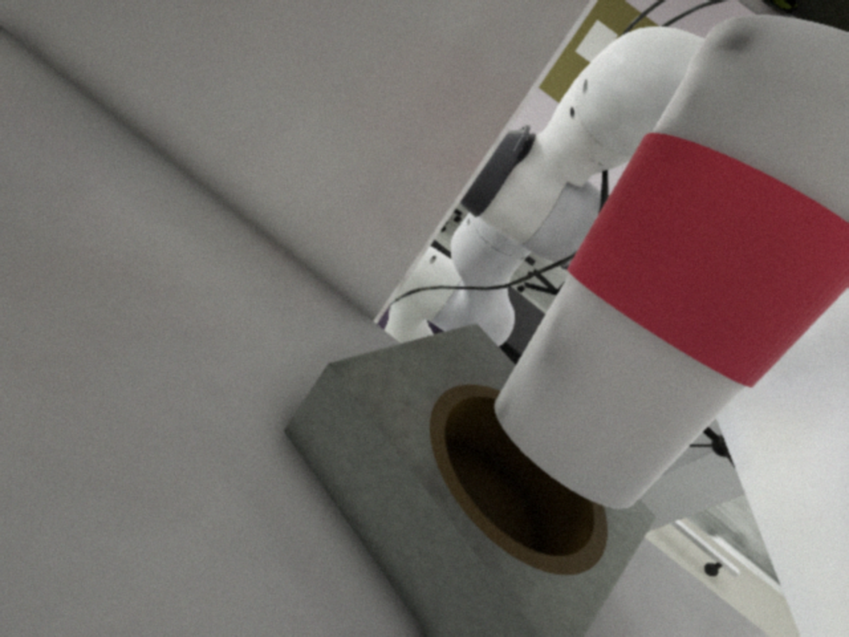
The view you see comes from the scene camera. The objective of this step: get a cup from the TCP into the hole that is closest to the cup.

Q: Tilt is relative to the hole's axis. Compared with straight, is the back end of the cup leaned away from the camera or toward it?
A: Away from the camera

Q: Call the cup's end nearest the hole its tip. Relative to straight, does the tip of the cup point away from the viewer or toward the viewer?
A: toward

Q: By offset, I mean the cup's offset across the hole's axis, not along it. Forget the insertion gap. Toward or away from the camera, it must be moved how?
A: Toward the camera

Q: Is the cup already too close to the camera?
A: No

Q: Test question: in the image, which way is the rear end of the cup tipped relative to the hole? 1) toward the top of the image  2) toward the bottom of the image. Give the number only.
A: 1

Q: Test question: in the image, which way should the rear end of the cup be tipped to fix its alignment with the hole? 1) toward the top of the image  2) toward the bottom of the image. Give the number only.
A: 2
